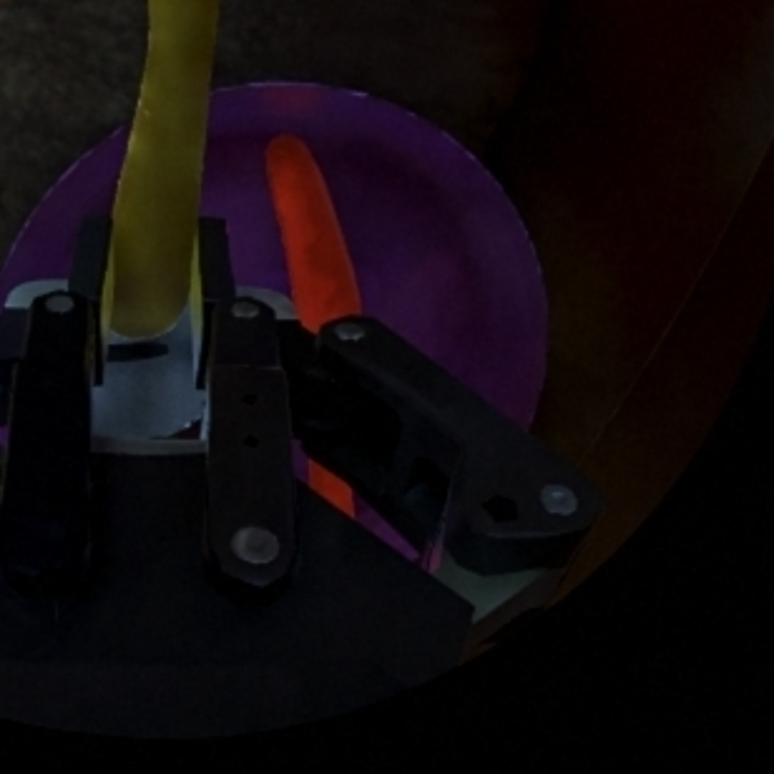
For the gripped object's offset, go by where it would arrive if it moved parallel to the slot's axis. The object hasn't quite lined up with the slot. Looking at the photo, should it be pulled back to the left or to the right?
It should be pulled back to the left.
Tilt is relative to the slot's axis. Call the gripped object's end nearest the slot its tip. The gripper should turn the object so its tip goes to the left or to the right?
So the tip goes to the right.
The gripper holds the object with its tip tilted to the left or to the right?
The tip is tilted to the left.
